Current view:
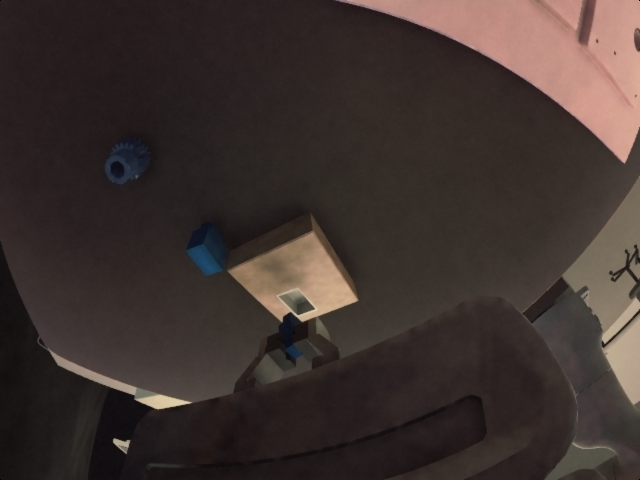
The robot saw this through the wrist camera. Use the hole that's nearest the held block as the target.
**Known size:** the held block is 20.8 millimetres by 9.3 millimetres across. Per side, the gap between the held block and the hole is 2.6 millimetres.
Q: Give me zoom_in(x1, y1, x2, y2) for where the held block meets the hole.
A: zoom_in(250, 260, 390, 400)
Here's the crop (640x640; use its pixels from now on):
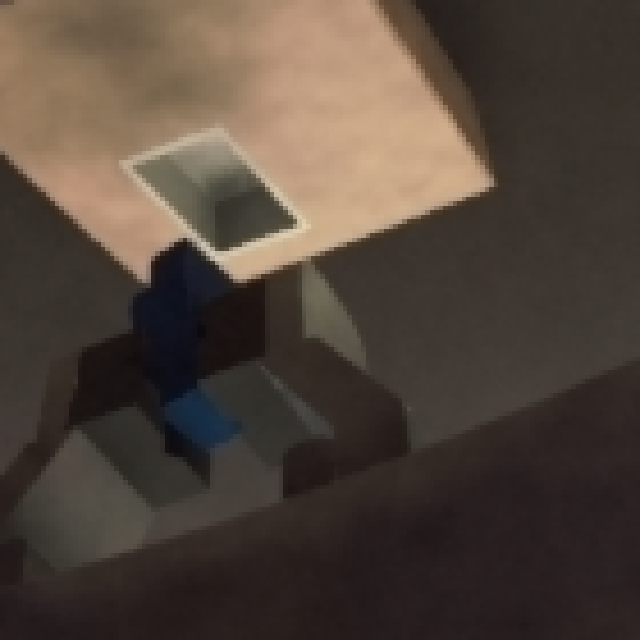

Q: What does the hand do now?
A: Swing the held block's rear end 3 deg right and 17 deg to the far side, pivoting on its leading end. Roll it 12 deg clockwise, as seen from its rear end. Move the held block 2.2 mm to the far side. Then guide it straight in.

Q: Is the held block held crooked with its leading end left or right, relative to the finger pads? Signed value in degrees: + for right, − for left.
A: 0

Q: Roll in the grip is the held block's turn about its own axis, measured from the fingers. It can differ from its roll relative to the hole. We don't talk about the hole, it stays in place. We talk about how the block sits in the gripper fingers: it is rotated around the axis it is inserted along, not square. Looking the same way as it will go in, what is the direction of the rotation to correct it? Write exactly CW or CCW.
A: CW

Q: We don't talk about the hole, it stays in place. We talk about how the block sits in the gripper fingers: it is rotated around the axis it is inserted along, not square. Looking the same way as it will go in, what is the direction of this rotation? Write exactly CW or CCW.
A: CCW
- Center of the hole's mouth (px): (218, 197)
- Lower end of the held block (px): (211, 285)
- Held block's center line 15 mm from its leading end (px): (209, 357)
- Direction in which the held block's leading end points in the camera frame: [-0.05, -0.38, 0.93]
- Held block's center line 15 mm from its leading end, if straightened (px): (217, 378)
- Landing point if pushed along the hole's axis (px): (205, 188)
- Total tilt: 17 deg
